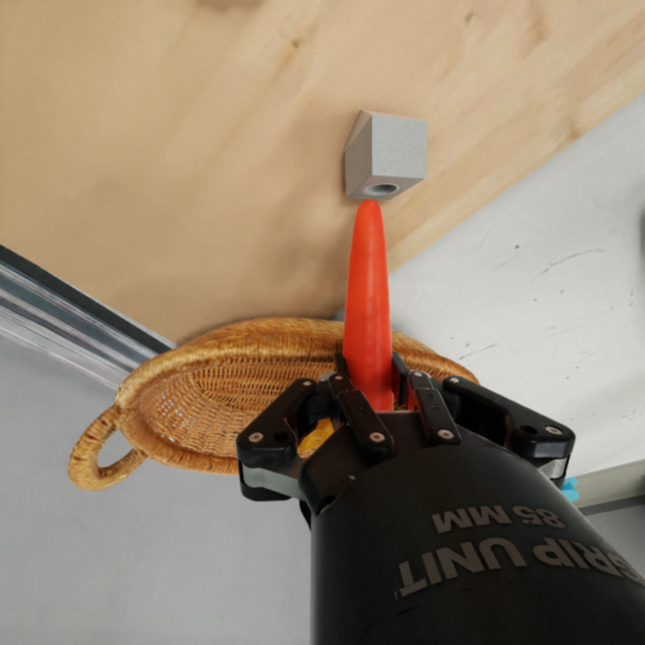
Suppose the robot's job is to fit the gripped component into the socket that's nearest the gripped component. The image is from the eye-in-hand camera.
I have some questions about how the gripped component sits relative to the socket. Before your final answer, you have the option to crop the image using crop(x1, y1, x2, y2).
crop(300, 160, 430, 290)
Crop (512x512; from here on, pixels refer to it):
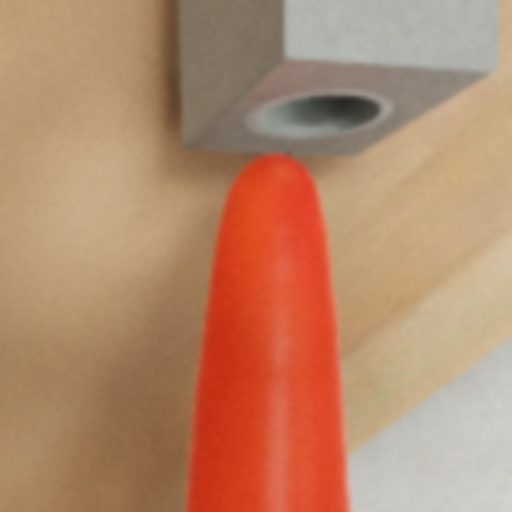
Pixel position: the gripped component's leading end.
(271, 153)
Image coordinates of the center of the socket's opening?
(318, 116)
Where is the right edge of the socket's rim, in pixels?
(381, 110)
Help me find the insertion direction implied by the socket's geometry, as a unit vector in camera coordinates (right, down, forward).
[-0.03, -0.99, -0.14]
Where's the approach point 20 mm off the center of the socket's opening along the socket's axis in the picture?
(318, 249)
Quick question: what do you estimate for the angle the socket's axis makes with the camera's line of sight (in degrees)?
73
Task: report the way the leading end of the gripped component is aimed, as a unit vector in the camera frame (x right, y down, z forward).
[-0.05, -0.96, -0.26]
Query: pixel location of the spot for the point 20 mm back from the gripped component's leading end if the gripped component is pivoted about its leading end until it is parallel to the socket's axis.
(272, 286)
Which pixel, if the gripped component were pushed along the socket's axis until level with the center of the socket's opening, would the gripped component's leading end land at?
(271, 114)
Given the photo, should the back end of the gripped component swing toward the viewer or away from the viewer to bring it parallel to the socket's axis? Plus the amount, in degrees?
7° toward
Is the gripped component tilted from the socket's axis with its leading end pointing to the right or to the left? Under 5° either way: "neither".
neither
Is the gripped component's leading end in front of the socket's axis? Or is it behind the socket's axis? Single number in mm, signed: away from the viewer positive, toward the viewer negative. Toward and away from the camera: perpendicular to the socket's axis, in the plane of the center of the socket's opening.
-3
